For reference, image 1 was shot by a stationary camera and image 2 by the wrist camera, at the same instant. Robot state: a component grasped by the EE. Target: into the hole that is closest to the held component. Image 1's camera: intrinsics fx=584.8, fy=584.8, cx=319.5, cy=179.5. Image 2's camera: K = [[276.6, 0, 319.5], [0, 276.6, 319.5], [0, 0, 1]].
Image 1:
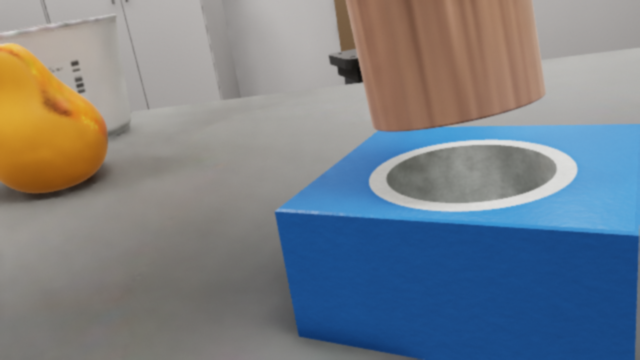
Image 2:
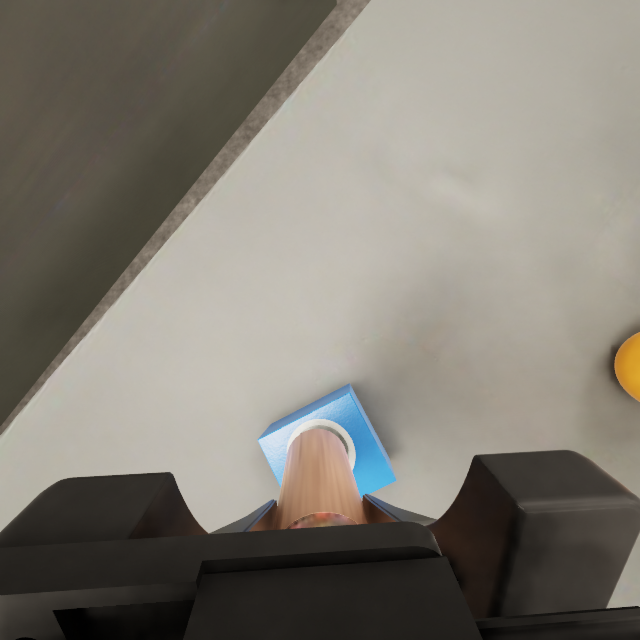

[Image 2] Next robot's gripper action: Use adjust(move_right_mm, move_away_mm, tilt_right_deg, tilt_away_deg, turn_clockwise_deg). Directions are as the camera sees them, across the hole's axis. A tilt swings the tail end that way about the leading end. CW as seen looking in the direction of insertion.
adjust(2.0, 3.7, -8, 2, 0)
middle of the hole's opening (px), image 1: x=468, y=170
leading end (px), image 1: x=456, y=109
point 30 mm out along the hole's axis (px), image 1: x=460, y=61
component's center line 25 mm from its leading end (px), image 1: x=438, y=12
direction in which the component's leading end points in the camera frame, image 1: [0.23, 0.95, 0.22]
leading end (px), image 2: x=316, y=459
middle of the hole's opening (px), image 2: x=320, y=454
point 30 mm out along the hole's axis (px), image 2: x=316, y=472
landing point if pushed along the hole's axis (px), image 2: x=319, y=448
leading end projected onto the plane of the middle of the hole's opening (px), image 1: x=461, y=175

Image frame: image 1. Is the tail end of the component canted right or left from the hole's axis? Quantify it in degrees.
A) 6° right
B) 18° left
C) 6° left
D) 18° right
C

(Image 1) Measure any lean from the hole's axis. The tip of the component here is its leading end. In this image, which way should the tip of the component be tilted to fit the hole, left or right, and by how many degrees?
Left, 6 degrees
